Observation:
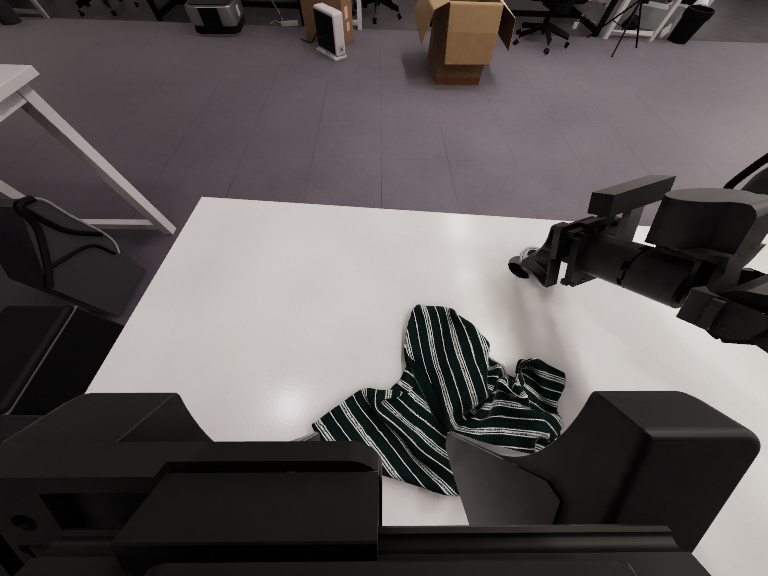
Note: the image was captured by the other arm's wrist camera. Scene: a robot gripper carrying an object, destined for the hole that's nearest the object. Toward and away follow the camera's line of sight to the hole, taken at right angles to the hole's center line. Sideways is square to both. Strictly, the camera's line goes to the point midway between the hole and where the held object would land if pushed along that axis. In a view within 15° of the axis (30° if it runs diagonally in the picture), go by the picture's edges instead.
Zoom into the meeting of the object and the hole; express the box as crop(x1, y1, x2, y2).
crop(480, 220, 580, 320)
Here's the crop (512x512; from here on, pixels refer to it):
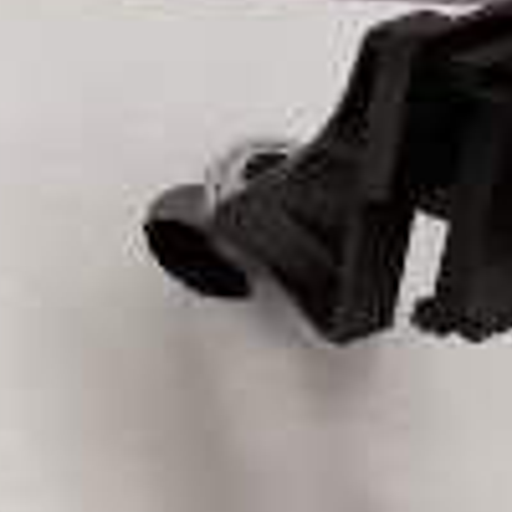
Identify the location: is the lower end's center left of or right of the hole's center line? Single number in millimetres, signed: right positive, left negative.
8.2
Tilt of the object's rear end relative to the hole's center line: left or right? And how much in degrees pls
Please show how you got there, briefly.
Lower end at (262, 223)
10 mm back along its center line: (279, 211)
If it were straight, that would be at (277, 208)
The difference has a component of 3.4 px right
At about 2.9 px/mm, that's 3.4 / 2.9 = 1.2 mm
Its rear end leans asin(1.2 / 10) = 7° that way, so its lower end points left
=> Right, 7 deg
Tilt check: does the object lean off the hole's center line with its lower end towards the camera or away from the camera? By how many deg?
Away, 5 deg
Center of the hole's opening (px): (214, 240)
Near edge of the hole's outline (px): (175, 279)
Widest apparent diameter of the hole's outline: 148 px
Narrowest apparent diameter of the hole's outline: 104 px
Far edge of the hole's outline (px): (250, 202)
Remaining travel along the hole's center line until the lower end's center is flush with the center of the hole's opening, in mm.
Hard to tell at this size: roughly 0 to 13 mm. A closer look would help.
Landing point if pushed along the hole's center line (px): (254, 231)
